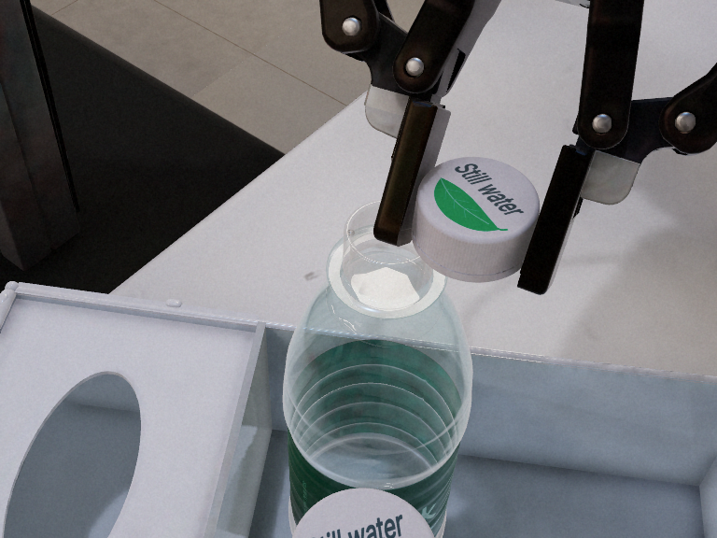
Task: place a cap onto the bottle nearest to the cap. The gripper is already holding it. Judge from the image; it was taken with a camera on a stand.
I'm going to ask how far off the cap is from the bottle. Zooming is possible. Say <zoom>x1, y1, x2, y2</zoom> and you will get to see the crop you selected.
<zoom>270, 50, 640, 420</zoom>
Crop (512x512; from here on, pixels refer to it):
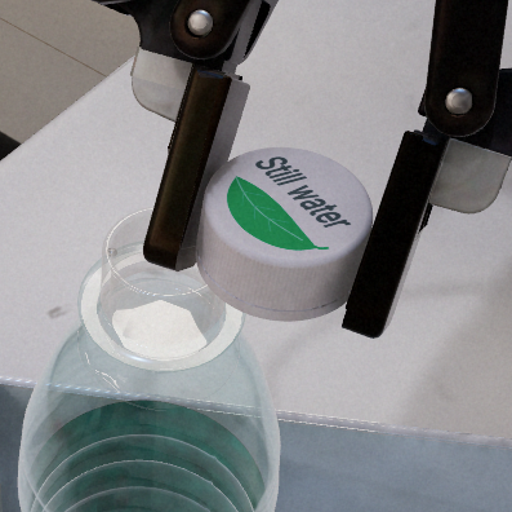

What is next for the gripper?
Move the cap 22.2 mm left and 0.8 mm away from the camera. Then push it straight on.

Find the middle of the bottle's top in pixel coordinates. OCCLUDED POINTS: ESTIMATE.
(166, 250)

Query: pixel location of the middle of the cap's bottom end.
(279, 258)

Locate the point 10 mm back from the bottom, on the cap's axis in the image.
(285, 222)

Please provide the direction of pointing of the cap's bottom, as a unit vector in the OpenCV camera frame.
[-0.03, 0.66, 0.75]

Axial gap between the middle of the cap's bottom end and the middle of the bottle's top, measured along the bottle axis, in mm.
2.7 mm

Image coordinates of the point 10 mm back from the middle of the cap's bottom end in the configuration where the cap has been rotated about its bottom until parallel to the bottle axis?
(285, 222)

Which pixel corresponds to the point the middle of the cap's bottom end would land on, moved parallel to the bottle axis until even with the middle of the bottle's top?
(277, 267)
